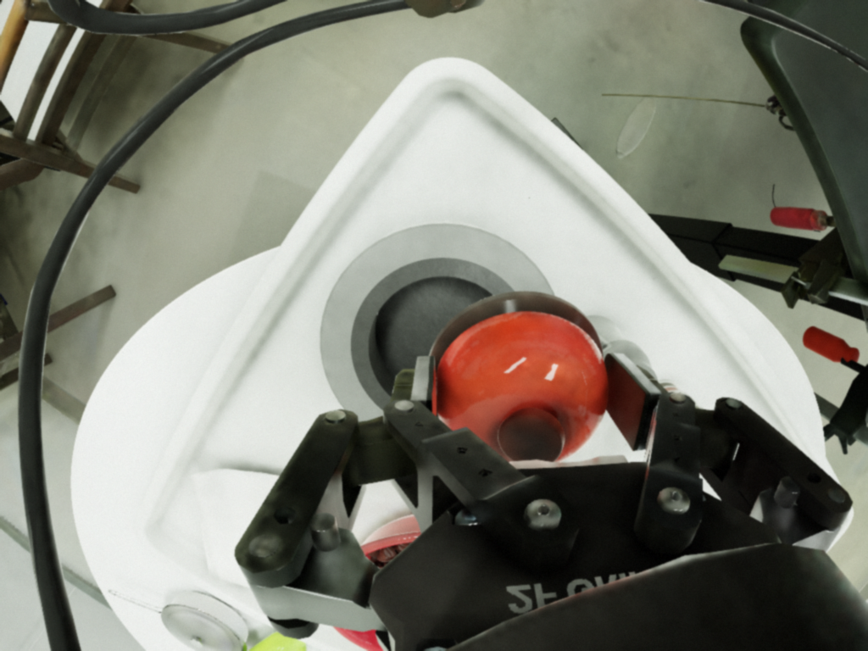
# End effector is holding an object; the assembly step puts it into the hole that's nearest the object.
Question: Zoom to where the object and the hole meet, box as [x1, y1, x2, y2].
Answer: [330, 150, 710, 530]
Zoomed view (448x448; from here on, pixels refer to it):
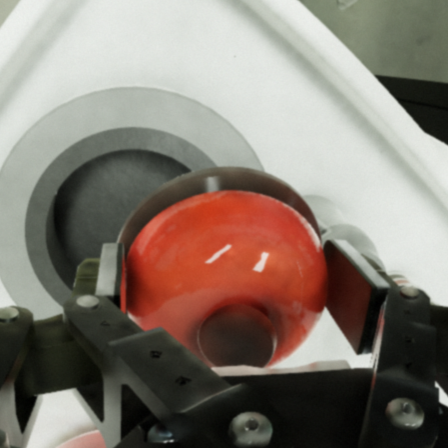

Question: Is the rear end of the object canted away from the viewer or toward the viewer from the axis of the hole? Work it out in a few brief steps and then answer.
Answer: Leading end at (219, 259)
30 mm back along its center line: (232, 319)
If it were straight, that would be at (237, 297)
The difference has a component of 21.6 px away from the viewer
At about 2.92 px/mm, that's 21.6 / 2.92 = 7.4 mm
Its rear end leans asin(7.4 / 30) = 14° that way, so its leading end points toward the viewer
So: Away

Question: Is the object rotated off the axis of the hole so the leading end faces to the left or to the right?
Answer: Right

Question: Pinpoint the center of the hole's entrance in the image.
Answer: (132, 236)

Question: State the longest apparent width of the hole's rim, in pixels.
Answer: 174

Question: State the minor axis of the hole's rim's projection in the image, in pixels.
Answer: 164

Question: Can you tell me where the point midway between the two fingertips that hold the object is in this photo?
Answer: (222, 262)

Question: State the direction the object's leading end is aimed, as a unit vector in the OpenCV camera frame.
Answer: [0.02, -0.52, 0.86]

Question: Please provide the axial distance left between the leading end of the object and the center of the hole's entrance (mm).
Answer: 43.4

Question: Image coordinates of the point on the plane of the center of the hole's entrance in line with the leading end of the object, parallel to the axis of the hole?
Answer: (200, 221)
